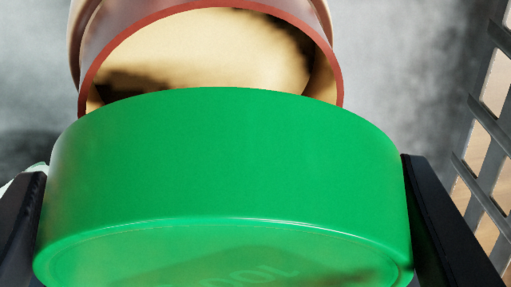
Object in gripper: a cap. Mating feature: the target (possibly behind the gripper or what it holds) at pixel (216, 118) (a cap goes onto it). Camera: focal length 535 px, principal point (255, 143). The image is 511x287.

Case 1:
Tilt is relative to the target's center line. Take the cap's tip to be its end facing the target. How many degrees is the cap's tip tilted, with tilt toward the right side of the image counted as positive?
11°
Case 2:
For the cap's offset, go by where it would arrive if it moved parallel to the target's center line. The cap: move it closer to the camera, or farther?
Closer
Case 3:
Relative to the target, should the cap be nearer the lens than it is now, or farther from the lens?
Nearer
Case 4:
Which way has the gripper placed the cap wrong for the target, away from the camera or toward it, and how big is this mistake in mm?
Away from the camera, 0.6 mm.
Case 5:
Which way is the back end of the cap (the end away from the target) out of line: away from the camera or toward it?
Away from the camera
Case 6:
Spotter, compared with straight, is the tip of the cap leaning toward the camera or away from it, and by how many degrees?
Toward the camera, 16°
